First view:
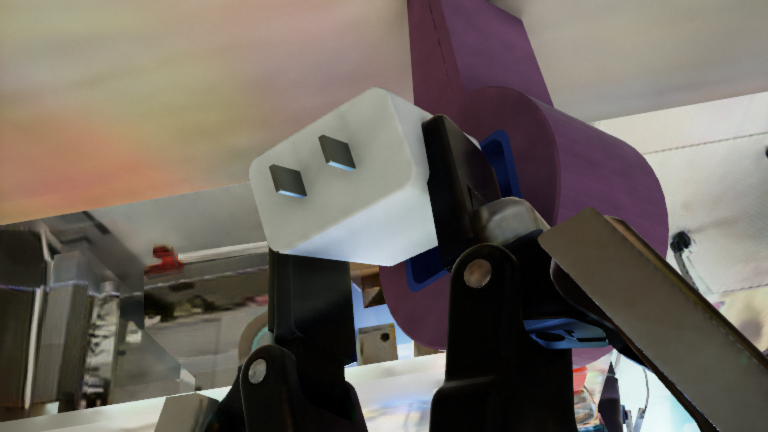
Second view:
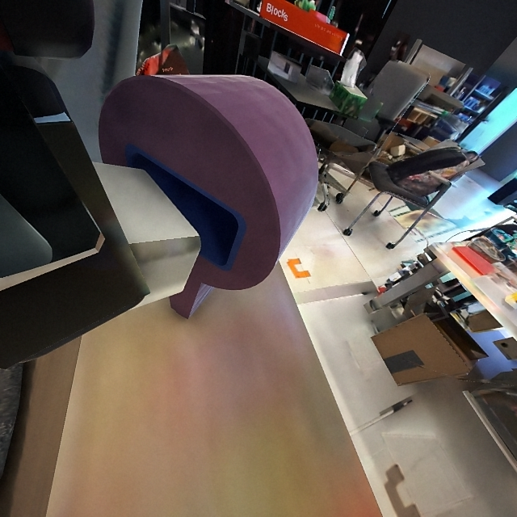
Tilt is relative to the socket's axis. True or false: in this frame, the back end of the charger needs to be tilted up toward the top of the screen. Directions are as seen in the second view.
False

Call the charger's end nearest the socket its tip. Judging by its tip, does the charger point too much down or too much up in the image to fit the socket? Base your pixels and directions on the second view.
down
